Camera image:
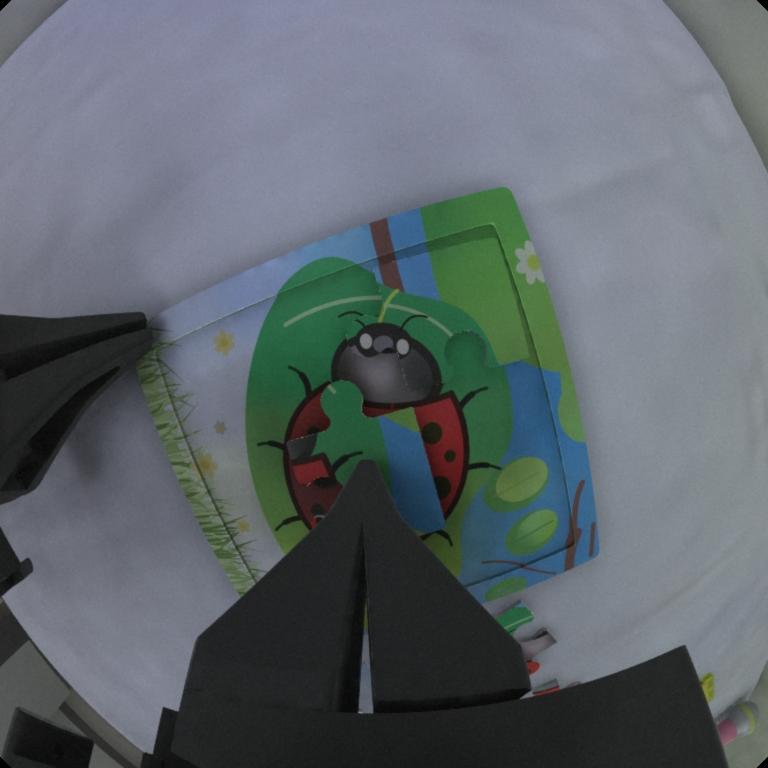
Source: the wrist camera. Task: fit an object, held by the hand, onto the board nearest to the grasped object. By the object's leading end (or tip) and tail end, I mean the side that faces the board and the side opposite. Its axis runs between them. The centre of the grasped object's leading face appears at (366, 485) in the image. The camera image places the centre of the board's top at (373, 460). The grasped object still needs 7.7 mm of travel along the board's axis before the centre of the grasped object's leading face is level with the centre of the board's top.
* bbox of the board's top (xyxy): [155, 223, 574, 625]
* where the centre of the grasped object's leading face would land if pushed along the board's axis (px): (368, 477)
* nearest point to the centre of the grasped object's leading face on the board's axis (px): (372, 468)

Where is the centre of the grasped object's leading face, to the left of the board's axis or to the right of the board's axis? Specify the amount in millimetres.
left, 1.0 mm

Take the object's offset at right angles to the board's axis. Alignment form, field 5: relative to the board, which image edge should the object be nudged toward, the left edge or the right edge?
Right edge

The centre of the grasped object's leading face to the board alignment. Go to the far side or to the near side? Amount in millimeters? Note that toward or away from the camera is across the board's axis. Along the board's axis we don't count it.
near side, 6.1 mm

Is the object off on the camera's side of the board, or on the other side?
the other side

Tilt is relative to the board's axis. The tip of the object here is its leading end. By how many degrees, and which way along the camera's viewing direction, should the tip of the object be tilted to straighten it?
12° toward the camera

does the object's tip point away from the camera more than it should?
yes
